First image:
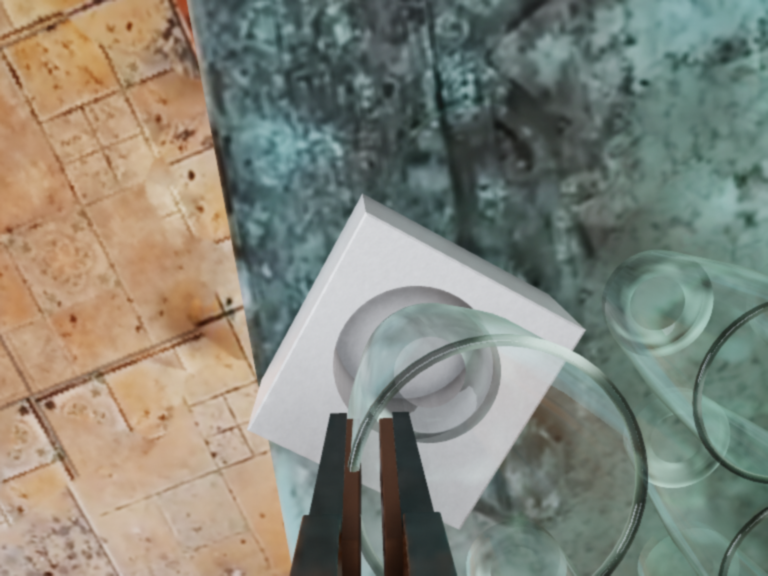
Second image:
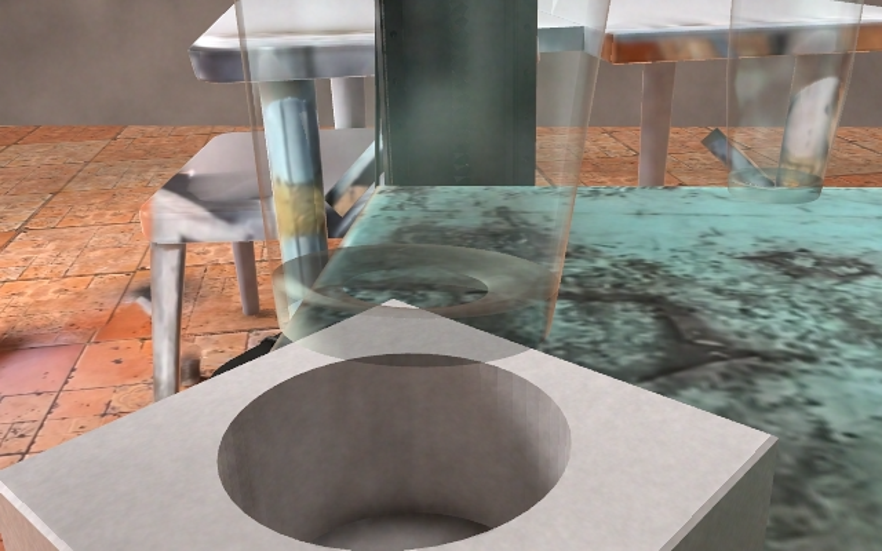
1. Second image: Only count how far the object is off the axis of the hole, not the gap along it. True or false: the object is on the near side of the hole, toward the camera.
False

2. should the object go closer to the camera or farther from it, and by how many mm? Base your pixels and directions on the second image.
closer to the camera, 4.5 mm

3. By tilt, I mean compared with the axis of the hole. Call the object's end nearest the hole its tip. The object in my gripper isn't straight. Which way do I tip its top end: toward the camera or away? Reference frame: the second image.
Toward the camera.

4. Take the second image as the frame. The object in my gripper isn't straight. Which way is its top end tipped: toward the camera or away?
Away from the camera.

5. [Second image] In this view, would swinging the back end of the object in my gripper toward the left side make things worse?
No

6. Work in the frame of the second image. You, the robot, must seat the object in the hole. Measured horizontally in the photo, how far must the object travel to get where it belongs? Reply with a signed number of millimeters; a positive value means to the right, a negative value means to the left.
-4.2 mm
